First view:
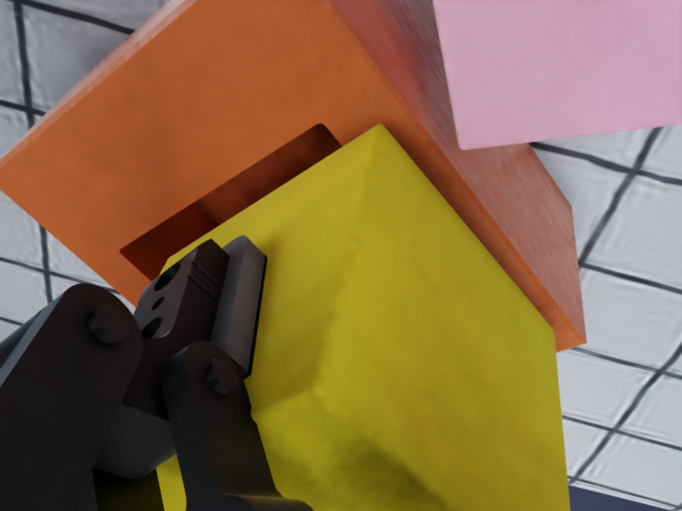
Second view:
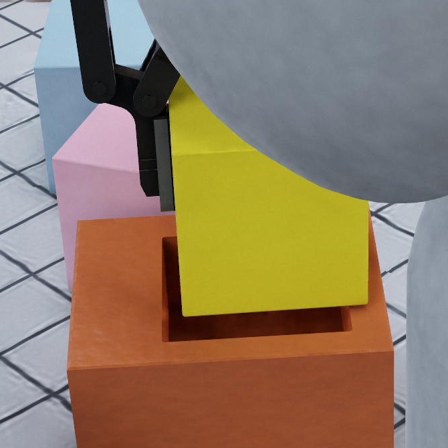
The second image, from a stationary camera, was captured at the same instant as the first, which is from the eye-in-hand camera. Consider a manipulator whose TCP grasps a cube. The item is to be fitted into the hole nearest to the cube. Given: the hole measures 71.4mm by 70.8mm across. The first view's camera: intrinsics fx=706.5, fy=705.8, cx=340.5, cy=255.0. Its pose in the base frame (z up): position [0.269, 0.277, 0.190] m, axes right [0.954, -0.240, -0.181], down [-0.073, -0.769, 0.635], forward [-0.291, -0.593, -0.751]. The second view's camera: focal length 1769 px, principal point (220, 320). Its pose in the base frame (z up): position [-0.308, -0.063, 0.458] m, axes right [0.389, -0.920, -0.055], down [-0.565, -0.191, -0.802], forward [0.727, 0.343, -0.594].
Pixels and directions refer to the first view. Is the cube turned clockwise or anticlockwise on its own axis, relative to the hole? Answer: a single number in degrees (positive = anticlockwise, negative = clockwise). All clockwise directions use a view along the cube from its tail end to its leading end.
1
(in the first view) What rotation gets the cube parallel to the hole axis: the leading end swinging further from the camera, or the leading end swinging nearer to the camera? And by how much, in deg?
0°
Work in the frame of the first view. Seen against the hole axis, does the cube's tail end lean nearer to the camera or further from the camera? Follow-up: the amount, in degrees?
0°
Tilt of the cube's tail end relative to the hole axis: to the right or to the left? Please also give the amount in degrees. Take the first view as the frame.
1° right
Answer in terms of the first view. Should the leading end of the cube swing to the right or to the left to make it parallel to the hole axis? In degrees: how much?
1° right
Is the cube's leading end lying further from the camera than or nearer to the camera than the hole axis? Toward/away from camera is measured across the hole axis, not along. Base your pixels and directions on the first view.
Nearer
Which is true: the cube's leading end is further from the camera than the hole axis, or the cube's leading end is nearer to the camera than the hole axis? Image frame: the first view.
Nearer
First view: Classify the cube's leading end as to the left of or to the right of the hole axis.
Right
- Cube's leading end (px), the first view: (357, 292)
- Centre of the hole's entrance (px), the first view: (304, 290)
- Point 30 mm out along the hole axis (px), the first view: (274, 380)
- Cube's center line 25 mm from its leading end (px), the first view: (341, 367)
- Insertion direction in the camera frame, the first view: [0.18, -0.64, 0.75]
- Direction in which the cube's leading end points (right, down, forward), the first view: [0.17, -0.64, 0.75]
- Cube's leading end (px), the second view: (269, 260)
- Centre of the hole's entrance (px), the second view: (253, 282)
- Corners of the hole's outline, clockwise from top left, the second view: (162, 237), (337, 226), (352, 331), (161, 342)
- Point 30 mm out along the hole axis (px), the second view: (249, 217)
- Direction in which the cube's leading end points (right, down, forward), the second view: [0.05, 0.81, 0.59]
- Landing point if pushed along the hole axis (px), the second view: (269, 262)
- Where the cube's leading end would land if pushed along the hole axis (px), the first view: (358, 290)
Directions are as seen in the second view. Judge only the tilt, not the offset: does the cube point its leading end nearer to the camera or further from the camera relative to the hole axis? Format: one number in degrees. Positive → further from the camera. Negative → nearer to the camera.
-1
